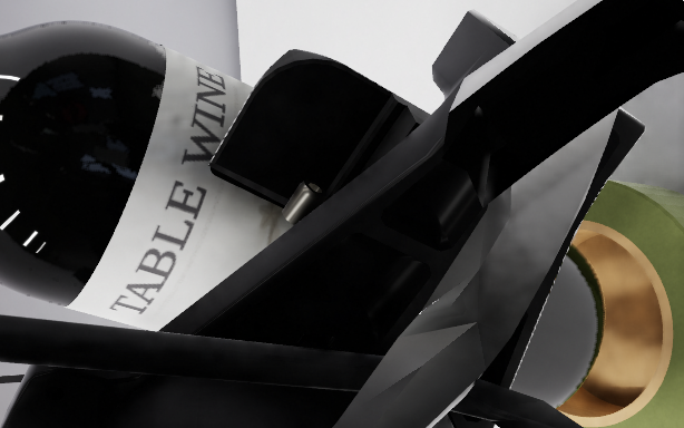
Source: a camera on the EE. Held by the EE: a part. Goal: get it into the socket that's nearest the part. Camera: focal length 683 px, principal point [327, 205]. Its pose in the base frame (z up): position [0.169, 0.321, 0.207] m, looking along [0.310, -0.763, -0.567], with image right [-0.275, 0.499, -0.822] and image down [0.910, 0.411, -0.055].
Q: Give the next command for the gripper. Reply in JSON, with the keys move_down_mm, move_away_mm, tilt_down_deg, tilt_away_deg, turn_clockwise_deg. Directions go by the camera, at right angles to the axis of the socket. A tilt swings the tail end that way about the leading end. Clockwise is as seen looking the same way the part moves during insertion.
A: {"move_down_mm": -0.8, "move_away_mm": 2.9, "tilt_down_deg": 17, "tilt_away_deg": -2, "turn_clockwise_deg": 0}
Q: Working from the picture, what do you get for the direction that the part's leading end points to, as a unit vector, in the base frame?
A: [0.22, 0.21, -0.95]
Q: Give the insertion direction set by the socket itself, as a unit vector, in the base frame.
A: [0.00, 0.00, -1.00]
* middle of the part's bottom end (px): [531, 326]
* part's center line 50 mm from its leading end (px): [407, 281]
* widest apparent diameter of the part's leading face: 180 px
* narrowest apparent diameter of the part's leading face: 137 px
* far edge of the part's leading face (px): [468, 331]
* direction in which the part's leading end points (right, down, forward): [0.83, 0.33, 0.45]
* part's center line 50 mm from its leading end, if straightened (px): [411, 334]
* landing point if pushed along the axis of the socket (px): [580, 323]
